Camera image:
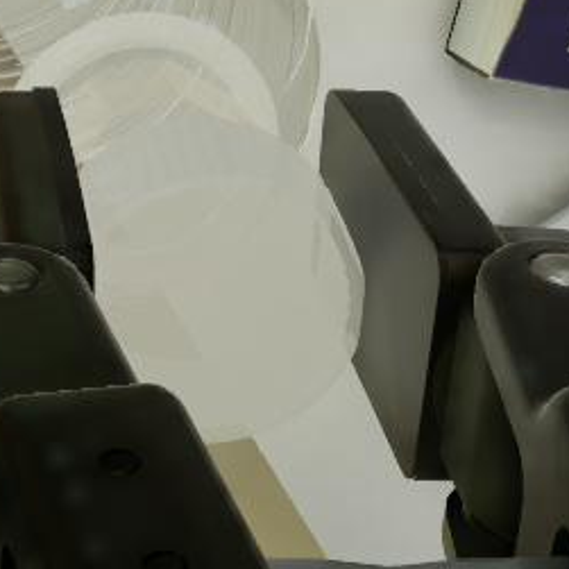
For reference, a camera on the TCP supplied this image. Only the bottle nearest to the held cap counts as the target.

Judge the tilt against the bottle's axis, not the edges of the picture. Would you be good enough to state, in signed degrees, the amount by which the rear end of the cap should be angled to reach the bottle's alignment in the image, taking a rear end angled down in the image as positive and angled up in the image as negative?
-4°
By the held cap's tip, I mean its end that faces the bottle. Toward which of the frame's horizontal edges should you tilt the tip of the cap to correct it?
Toward the bottom edge
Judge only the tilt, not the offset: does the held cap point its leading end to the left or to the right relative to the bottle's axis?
right
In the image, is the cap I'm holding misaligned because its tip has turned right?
Yes
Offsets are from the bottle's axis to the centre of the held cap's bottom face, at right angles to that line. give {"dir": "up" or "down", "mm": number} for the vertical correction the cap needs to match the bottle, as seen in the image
{"dir": "up", "mm": 2}
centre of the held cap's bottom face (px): (191, 250)
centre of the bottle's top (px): (165, 193)
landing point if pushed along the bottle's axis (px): (167, 212)
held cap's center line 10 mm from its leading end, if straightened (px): (218, 292)
